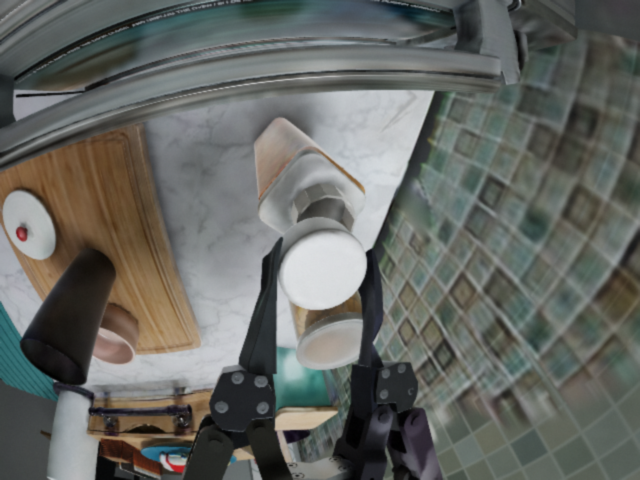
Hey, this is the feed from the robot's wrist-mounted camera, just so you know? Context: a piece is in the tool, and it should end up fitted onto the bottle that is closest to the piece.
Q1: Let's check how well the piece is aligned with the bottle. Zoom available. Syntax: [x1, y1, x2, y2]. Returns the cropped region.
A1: [200, 140, 410, 350]
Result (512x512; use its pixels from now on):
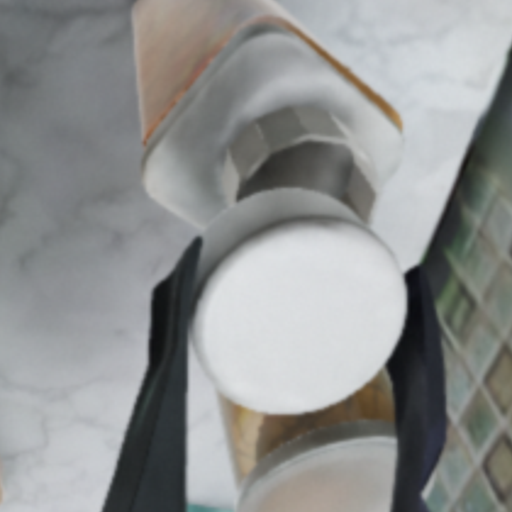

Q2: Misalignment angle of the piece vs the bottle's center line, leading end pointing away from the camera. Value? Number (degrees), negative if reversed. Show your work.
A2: Leading end at (280, 282)
20 mm back along its center line: (306, 328)
If it were straight, that would be at (303, 345)
The difference has a component of 13.8 px closer to the camera
At about 3.8 px/mm, that's 13.8 / 3.8 = 3.6 mm
Its tail end leans asin(3.6 / 20) = 10° that way, so its leading end points farther from the camera
=> 10

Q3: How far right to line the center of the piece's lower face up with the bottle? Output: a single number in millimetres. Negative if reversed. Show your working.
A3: Leading end at (280, 282), bottle at (308, 204)
Gap along the axis ≈ 23.1 mm
Pushed straight on, it lands at (258, 224)
Its miss has a component of 54.3 px left
Scale that way ≈ 4.2 px/mm
Offset = 54.3 / 4.2 = 12.9 mm
=> 12.9

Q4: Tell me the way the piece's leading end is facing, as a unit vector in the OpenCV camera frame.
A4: [-0.26, -0.37, 0.89]

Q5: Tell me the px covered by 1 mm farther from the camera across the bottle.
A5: 3.5

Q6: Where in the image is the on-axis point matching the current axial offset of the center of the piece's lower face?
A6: (337, 260)
